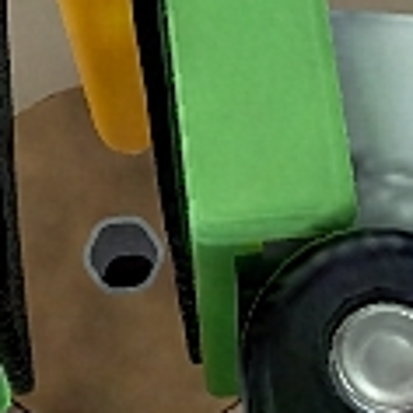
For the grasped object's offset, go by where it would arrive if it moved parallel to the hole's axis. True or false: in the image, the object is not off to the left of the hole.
True

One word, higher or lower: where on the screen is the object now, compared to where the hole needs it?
higher
